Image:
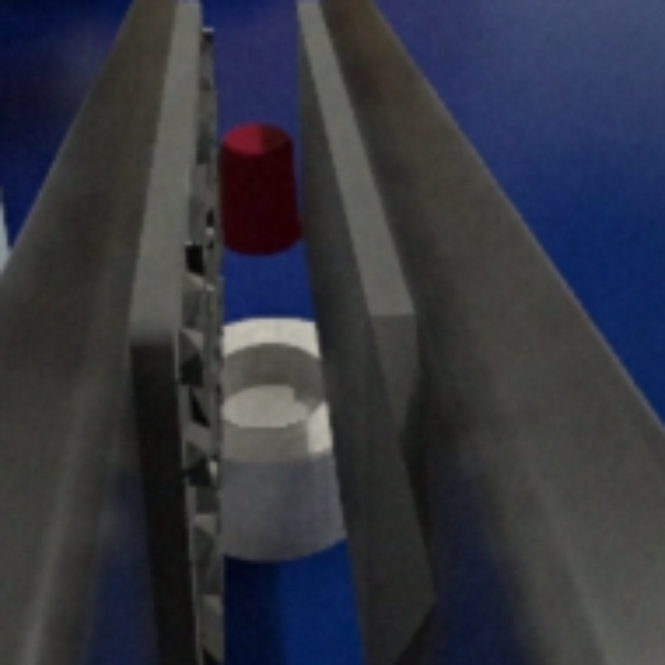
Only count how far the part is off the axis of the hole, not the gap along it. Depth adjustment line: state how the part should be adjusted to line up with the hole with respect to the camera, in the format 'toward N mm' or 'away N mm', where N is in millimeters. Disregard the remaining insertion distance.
away 6 mm
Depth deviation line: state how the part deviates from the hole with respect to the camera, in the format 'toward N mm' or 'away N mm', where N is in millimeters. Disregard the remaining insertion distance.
toward 6 mm
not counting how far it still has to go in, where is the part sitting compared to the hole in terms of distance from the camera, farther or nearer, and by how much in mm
nearer, 6 mm
